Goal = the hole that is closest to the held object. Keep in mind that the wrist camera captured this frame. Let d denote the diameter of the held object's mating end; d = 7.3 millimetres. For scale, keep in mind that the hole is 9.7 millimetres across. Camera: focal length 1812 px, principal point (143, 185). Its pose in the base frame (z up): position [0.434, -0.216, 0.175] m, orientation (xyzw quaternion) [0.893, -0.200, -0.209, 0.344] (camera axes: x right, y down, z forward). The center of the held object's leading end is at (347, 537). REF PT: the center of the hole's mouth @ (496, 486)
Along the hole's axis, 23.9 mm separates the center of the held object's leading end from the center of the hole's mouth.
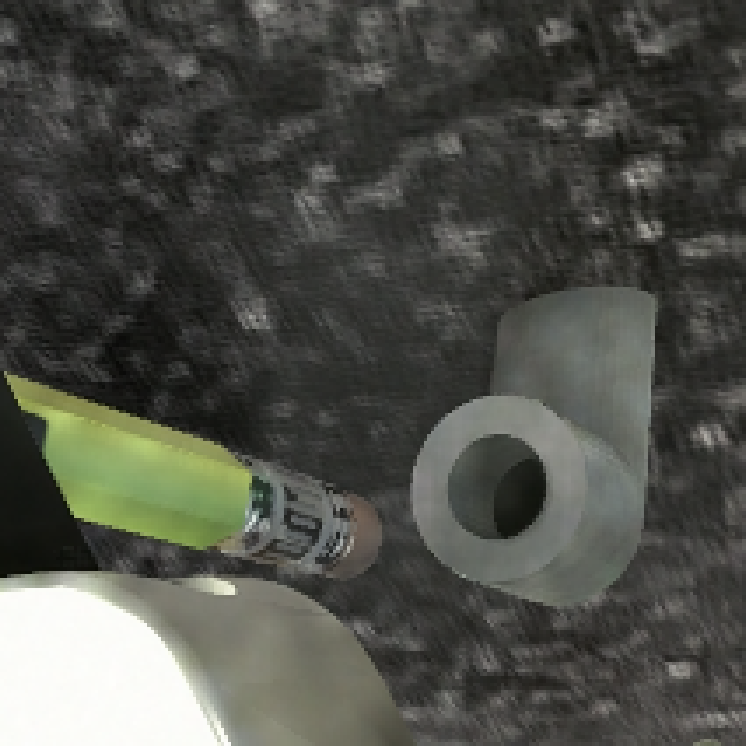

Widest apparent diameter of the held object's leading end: 86 px
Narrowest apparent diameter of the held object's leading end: 73 px
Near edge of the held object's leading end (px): (382, 551)
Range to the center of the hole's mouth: 17.1 cm
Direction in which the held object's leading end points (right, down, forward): [0.60, 0.30, 0.74]
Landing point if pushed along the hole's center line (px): (471, 579)
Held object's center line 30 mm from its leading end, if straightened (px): (140, 465)
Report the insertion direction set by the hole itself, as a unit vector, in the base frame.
[0.00, -0.90, -0.44]
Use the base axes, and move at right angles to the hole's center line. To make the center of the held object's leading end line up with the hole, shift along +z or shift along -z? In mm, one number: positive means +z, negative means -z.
-7
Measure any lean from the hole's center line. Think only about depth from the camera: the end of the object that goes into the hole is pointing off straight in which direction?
Toward the camera
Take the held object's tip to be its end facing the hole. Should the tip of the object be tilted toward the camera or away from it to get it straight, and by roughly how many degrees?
Away from the camera, 3°
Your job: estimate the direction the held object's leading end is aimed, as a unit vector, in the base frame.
[0.05, -0.90, -0.44]
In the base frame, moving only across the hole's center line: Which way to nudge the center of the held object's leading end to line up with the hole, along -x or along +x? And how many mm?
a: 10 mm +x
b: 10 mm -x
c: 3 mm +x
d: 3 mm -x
c
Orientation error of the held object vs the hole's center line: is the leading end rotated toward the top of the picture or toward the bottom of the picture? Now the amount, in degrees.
Up, 1°
